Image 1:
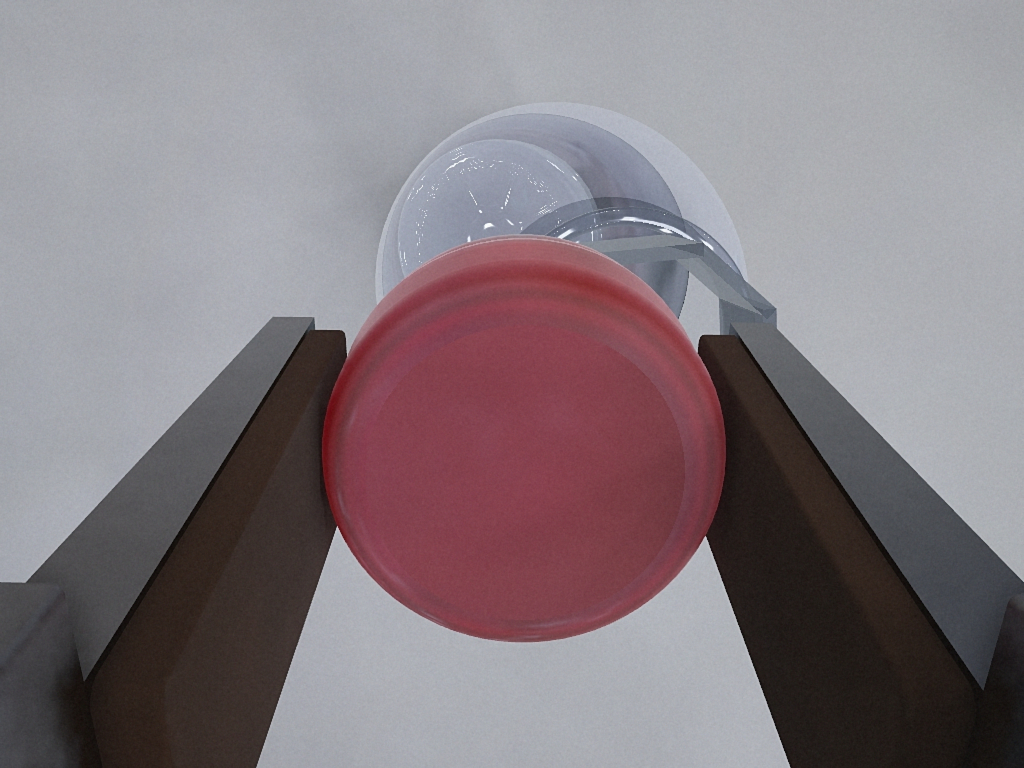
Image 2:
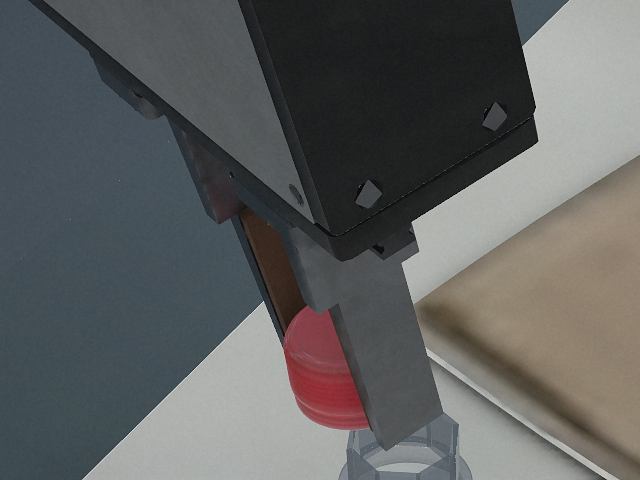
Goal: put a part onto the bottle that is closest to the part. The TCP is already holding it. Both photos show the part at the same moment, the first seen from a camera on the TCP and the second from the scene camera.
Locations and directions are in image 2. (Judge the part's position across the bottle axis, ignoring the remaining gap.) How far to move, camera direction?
11.9 mm toward the camera.

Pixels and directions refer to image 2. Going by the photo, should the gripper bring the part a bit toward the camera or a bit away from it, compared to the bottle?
A bit toward the camera, 11.9 mm.

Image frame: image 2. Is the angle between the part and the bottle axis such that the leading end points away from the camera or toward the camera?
Toward

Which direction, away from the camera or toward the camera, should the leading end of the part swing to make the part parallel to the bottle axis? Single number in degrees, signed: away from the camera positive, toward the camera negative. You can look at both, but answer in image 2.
2

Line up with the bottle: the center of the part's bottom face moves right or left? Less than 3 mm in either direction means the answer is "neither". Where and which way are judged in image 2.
Right

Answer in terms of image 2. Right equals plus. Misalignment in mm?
-8.9 mm

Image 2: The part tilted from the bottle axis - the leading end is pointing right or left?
Right

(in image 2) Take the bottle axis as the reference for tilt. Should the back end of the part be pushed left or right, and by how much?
Right, 7°
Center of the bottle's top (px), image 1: (658, 371)
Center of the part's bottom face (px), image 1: (520, 402)
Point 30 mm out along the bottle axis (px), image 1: (768, 461)
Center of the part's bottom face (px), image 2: (361, 384)
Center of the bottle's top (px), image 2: (402, 437)
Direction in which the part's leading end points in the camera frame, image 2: [0.18, 0.79, 0.58]
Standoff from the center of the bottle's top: 6.1 mm
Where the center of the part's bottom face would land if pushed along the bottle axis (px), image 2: (362, 403)
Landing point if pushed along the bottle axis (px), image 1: (514, 387)
